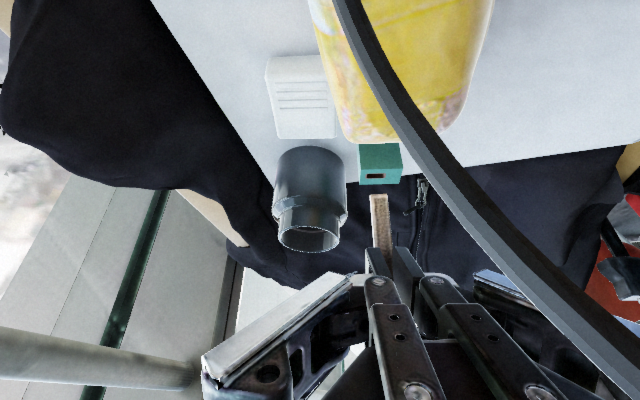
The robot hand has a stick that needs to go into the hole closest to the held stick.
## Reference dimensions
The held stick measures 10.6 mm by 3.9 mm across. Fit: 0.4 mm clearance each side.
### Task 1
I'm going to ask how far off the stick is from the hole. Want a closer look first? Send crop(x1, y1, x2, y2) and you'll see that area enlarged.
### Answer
crop(330, 150, 440, 260)
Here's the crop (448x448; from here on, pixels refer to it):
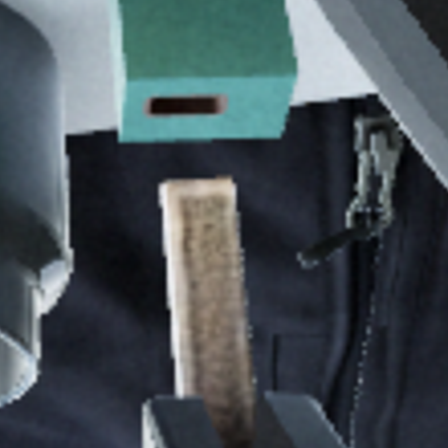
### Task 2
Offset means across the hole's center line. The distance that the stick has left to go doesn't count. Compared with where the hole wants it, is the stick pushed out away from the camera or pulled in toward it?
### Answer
Pulled in
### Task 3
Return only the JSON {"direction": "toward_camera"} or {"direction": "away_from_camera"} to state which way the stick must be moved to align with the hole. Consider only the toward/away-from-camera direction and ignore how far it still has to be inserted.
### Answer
{"direction": "away_from_camera"}
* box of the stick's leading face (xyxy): [160, 174, 233, 190]
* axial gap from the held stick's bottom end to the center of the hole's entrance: 16 mm
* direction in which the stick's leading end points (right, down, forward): [-0.01, -0.91, 0.41]
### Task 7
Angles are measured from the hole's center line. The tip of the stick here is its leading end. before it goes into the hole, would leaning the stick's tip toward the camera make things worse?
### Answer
yes
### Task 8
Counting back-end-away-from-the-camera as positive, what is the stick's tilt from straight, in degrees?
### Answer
9 degrees
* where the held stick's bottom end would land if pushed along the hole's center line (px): (186,98)
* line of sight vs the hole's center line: 53 degrees
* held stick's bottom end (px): (196,182)
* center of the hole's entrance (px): (185,105)
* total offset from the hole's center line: 2 mm
